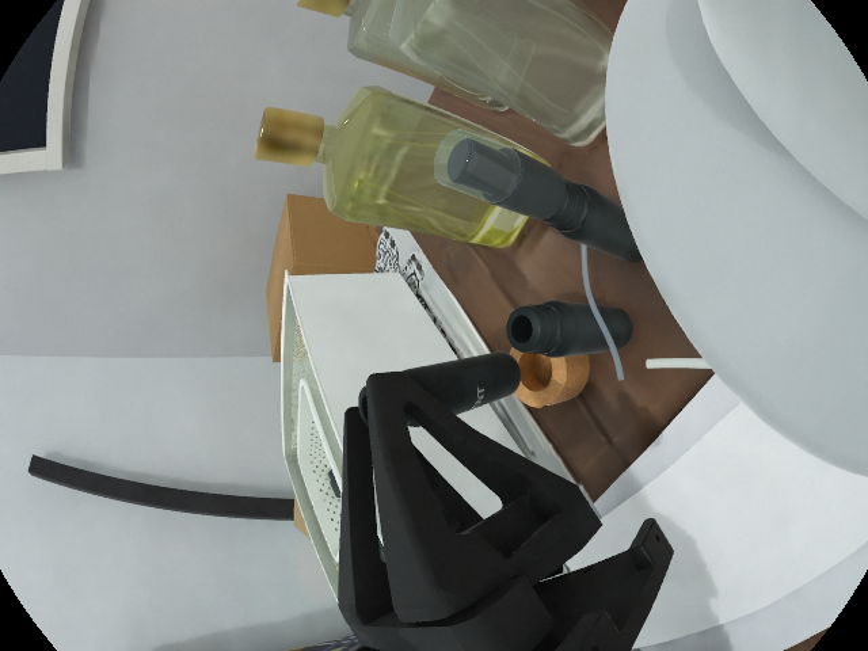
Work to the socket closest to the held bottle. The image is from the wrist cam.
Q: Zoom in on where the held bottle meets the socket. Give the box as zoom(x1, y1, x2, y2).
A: zoom(380, 250, 610, 480)
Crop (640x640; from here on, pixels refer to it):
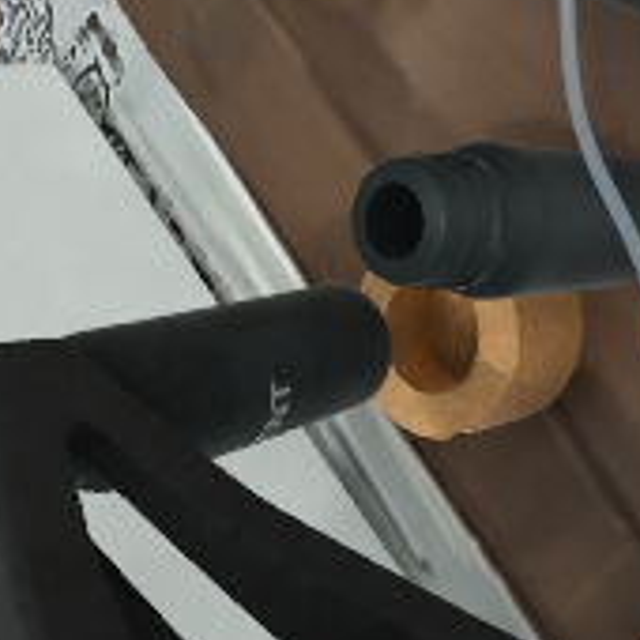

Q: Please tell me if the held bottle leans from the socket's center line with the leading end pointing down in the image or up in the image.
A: Up

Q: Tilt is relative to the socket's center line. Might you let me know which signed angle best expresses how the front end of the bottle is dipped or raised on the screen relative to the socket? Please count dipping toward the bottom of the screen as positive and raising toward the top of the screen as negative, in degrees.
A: -5°

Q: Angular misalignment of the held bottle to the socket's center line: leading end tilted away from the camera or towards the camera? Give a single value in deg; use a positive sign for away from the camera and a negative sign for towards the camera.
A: 7

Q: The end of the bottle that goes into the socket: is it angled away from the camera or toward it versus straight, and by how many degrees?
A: Away from the camera, 7°

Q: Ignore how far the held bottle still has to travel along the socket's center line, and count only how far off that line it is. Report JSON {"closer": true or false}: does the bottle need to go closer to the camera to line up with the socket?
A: {"closer": true}

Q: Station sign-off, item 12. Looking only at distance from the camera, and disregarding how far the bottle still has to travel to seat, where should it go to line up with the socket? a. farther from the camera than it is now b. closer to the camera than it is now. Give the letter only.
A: b

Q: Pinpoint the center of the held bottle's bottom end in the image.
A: (344, 344)

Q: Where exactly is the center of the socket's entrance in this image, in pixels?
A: (429, 333)

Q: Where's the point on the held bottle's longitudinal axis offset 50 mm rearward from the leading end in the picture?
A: (146, 398)

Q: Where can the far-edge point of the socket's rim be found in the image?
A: (384, 339)

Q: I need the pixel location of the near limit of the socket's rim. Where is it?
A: (478, 326)

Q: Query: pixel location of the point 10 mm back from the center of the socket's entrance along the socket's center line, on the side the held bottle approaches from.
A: (398, 337)

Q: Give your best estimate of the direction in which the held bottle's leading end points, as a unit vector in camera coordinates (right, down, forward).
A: [0.74, -0.06, 0.67]

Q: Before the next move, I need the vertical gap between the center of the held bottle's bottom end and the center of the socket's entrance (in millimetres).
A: 23 mm

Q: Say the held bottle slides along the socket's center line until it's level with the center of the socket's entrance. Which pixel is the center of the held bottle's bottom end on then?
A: (422, 333)
